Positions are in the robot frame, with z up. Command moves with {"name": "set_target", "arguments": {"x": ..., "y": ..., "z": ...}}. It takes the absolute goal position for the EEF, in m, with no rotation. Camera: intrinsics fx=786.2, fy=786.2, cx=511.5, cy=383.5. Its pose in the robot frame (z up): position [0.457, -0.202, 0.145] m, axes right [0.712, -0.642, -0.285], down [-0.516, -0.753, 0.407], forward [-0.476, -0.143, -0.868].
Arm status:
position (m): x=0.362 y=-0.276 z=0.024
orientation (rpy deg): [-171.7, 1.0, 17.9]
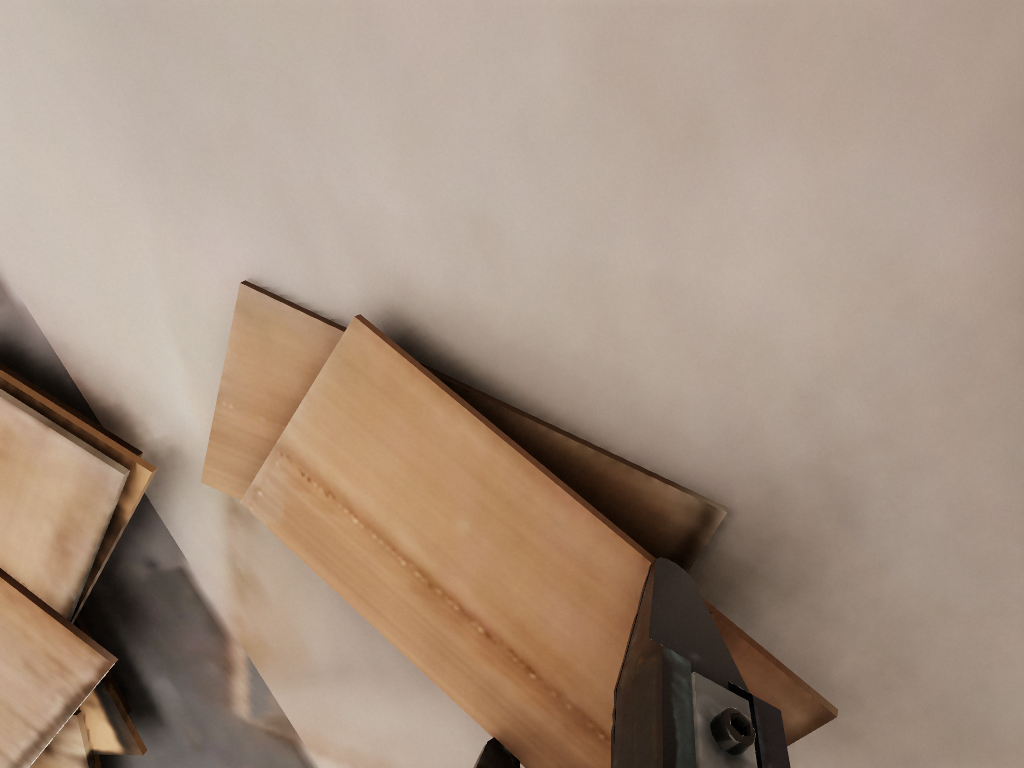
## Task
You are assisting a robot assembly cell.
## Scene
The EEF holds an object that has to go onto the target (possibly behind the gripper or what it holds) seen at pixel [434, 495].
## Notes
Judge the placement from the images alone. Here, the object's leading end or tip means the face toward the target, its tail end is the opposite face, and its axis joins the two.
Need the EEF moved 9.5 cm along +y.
{"name": "set_target", "arguments": {"x": 0.362, "y": -0.181, "z": 0.024}}

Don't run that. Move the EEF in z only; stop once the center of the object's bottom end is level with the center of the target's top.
{"name": "set_target", "arguments": {"x": 0.362, "y": -0.276, "z": 0.006}}
